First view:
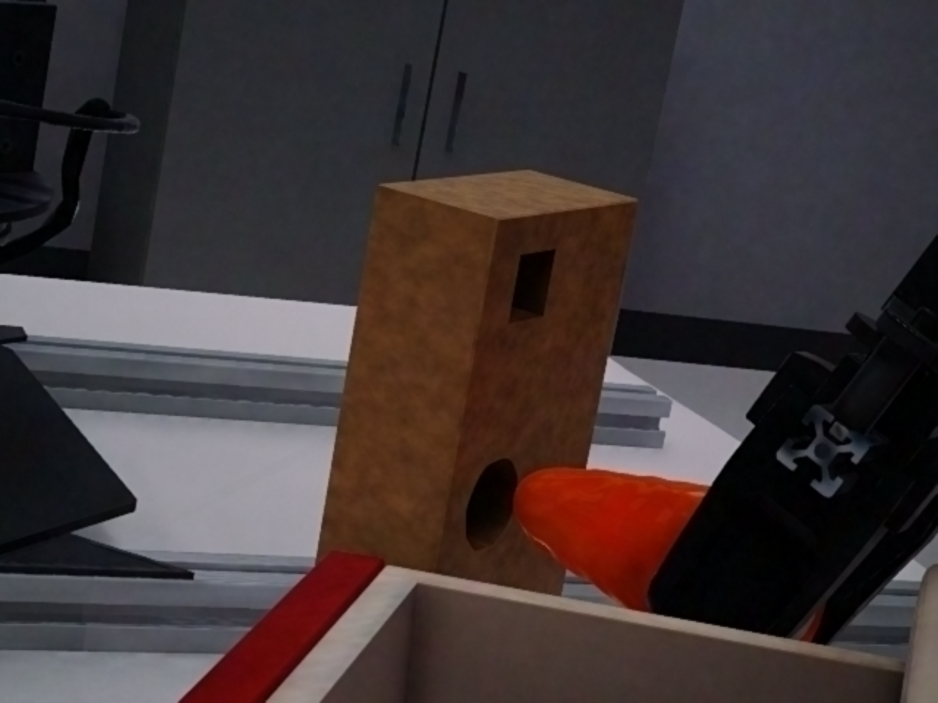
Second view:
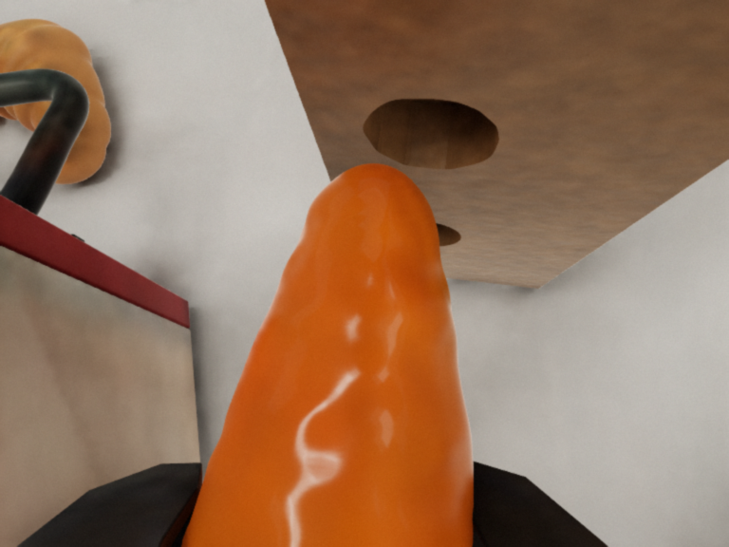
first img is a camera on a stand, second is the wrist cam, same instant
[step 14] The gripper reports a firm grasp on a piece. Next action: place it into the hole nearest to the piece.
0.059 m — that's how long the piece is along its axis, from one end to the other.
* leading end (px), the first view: [518, 492]
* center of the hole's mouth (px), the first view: [492, 503]
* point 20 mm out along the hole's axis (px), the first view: [581, 536]
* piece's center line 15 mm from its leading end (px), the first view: [587, 518]
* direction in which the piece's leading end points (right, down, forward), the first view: [-0.84, -0.29, 0.46]
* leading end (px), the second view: [379, 168]
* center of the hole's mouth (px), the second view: [431, 137]
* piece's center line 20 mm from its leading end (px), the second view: [360, 328]
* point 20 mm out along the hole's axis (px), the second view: [414, 276]
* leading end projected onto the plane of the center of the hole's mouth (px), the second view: [387, 110]
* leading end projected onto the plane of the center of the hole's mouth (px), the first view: [481, 479]
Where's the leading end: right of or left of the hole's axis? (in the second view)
left
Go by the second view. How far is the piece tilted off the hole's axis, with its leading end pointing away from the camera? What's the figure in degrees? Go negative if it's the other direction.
-1
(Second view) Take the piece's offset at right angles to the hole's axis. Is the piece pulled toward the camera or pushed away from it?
pulled
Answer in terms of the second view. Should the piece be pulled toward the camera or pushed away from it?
pushed
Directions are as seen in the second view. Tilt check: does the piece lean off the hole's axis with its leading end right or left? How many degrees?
1° left
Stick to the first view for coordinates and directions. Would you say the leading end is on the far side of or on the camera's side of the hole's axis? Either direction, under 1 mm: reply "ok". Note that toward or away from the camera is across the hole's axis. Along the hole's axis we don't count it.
camera's side
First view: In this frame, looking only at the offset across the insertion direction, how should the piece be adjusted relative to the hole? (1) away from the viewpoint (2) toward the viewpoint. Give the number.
1
